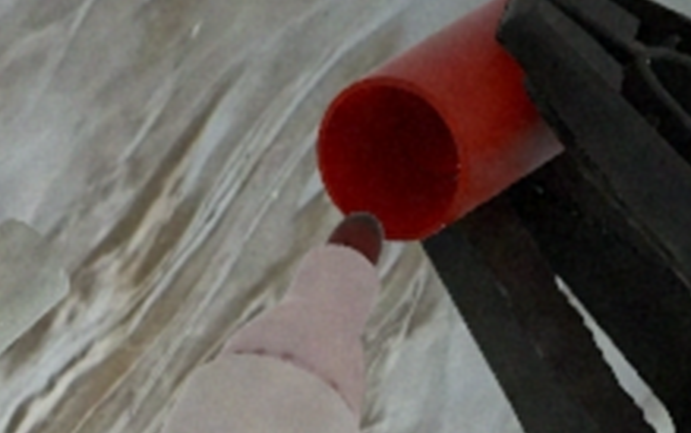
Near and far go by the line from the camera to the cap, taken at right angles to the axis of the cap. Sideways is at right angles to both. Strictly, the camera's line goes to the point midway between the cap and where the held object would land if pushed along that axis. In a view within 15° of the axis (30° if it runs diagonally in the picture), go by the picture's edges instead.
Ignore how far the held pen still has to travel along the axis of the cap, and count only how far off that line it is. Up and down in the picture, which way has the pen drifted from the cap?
Down
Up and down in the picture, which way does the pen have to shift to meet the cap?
Up
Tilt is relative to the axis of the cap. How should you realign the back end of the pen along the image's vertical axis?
Tilt it up
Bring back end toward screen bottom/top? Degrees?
Toward screen top, 21°
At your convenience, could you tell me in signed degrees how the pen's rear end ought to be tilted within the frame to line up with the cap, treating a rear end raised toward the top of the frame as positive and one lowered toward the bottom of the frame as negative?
+21°
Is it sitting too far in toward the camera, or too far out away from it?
Too far in toward the camera
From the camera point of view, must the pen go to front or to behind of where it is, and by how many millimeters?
To behind, 0.8 mm
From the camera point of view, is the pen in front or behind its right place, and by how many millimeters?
In front, 0.8 mm
